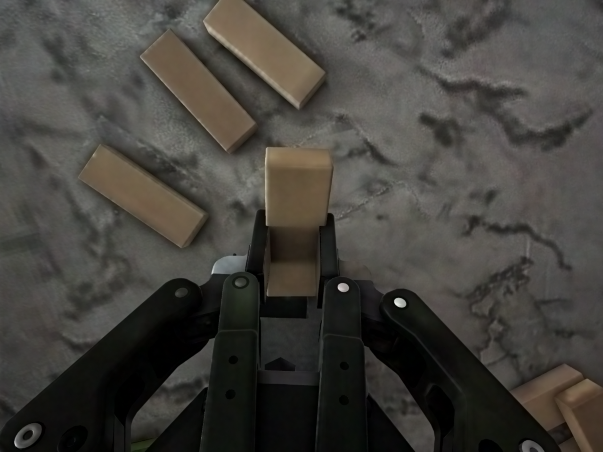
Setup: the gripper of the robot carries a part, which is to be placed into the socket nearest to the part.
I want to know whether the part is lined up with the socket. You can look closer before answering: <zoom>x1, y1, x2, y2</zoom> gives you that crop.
<zoom>140, 40, 460, 360</zoom>
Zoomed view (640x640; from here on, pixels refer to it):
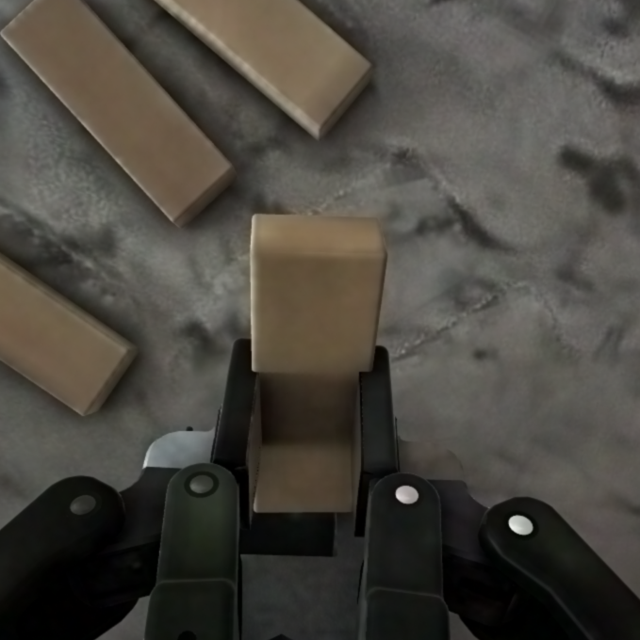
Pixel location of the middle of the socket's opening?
(286, 531)
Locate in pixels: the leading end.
(303, 491)
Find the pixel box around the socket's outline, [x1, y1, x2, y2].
[232, 508, 337, 557]
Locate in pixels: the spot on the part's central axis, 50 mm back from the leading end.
(312, 338)
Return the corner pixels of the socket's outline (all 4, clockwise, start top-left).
(238, 508), (336, 511), (337, 557), (232, 554)
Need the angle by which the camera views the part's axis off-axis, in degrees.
40 degrees
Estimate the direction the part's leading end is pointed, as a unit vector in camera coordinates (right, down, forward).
[-0.06, 0.76, 0.65]
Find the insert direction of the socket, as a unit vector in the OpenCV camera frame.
[-0.05, 0.82, 0.56]
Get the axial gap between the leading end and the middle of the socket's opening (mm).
7.6 mm
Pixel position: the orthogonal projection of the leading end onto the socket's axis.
(287, 510)
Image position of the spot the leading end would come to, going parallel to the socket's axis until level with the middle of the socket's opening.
(302, 512)
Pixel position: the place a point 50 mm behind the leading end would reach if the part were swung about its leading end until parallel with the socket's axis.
(311, 325)
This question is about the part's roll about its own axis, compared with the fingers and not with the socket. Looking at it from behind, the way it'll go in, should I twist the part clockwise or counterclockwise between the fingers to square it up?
clockwise
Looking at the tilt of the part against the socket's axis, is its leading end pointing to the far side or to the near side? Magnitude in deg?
Far side, 6 degrees
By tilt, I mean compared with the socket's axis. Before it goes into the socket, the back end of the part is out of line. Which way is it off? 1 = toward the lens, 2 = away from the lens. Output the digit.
1
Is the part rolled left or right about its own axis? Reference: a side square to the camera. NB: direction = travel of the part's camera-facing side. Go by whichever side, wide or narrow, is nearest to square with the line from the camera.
Right
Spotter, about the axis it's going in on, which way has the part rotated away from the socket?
Counterclockwise
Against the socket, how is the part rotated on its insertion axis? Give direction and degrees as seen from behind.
Anticlockwise 3°
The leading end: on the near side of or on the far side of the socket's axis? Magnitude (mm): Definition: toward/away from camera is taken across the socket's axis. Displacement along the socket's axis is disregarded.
Far side, 7.1 mm
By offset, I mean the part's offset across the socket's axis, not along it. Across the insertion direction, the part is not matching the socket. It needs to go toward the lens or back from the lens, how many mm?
Toward the lens, 7.1 mm.
